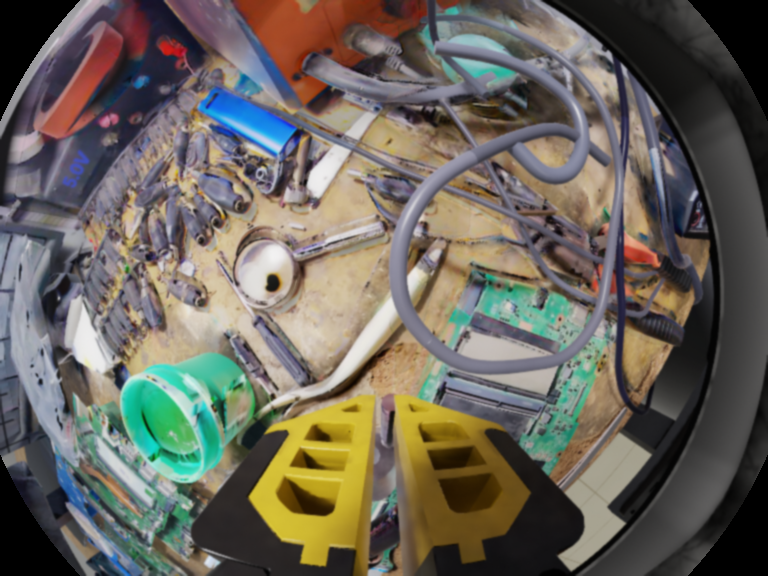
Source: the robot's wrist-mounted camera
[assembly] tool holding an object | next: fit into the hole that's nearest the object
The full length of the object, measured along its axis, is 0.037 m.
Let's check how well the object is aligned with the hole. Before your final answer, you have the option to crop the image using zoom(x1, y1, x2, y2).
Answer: zoom(340, 390, 460, 510)
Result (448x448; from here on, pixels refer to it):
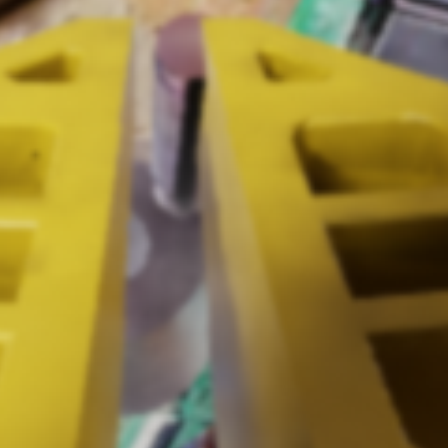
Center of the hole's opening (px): (96, 245)
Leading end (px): (180, 209)
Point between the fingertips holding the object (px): (165, 61)
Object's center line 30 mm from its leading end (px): (191, 83)
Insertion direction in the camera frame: [0.04, 0.85, 0.52]
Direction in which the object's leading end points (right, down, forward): [-0.02, 0.81, 0.59]
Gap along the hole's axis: 4.0 mm
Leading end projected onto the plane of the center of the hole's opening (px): (181, 224)
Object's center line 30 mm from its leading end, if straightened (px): (169, 62)
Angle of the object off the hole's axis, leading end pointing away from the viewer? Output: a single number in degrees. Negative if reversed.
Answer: 5
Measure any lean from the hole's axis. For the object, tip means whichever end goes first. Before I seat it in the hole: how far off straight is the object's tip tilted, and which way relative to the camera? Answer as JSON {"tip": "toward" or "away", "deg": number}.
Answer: {"tip": "away", "deg": 5}
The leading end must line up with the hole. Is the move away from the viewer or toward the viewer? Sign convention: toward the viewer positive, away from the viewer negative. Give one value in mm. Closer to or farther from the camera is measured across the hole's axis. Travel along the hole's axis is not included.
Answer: 1.3
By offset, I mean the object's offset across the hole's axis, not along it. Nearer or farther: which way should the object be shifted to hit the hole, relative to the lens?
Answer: Nearer
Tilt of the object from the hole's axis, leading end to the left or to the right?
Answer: Left
